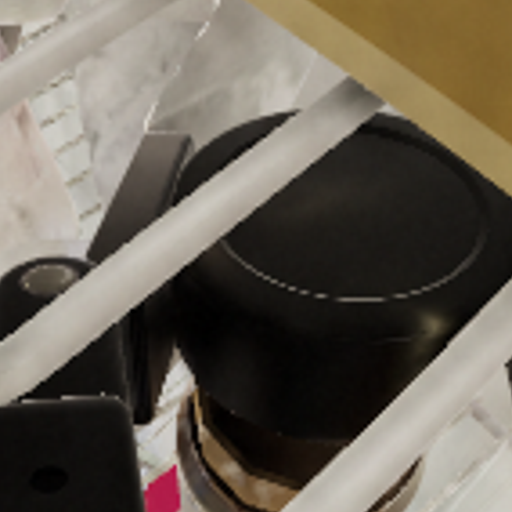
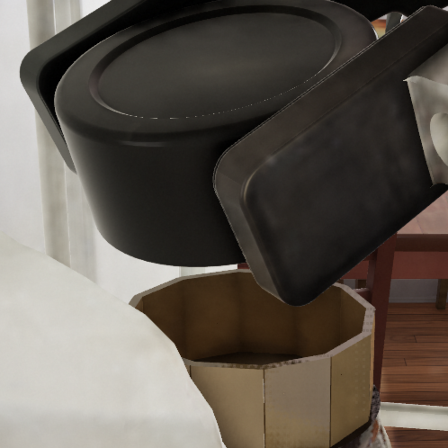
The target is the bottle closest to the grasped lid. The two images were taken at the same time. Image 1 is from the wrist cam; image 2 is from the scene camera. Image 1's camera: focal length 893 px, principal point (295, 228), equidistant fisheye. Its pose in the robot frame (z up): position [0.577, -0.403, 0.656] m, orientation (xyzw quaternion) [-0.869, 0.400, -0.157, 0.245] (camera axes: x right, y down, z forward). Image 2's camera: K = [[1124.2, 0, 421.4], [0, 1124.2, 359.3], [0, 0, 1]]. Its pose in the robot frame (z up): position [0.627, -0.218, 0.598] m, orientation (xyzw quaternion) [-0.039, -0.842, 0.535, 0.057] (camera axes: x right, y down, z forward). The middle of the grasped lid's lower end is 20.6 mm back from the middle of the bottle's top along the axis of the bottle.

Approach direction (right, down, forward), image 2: [-0.05, 0.91, 0.42]
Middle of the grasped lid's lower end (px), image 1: (337, 311)
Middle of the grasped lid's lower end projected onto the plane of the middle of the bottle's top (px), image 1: (321, 375)
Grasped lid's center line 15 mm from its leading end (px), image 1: (344, 224)
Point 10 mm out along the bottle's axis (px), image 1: (324, 346)
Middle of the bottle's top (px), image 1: (317, 375)
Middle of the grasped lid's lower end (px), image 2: (246, 179)
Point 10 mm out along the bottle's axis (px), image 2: (249, 250)
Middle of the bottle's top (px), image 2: (250, 312)

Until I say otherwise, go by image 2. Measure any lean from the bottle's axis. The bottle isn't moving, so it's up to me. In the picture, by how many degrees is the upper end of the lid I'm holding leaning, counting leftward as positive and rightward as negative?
12°

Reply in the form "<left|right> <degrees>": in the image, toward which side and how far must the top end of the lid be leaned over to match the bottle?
right 12
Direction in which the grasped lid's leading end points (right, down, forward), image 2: [0.12, 0.77, 0.62]

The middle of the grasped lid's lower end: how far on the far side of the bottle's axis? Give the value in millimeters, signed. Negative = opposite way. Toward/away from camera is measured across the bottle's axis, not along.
0.4
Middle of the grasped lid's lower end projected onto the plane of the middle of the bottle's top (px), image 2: (248, 311)

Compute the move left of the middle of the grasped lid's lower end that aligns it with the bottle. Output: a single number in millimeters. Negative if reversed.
-0.3
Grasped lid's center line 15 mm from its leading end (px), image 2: (222, 83)

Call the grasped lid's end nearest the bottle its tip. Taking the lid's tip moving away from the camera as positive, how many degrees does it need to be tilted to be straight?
-13°

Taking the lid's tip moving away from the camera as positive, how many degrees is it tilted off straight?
13°

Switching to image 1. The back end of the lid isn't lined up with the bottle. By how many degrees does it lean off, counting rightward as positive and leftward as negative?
-6°

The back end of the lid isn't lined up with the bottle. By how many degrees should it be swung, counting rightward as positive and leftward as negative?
+6°
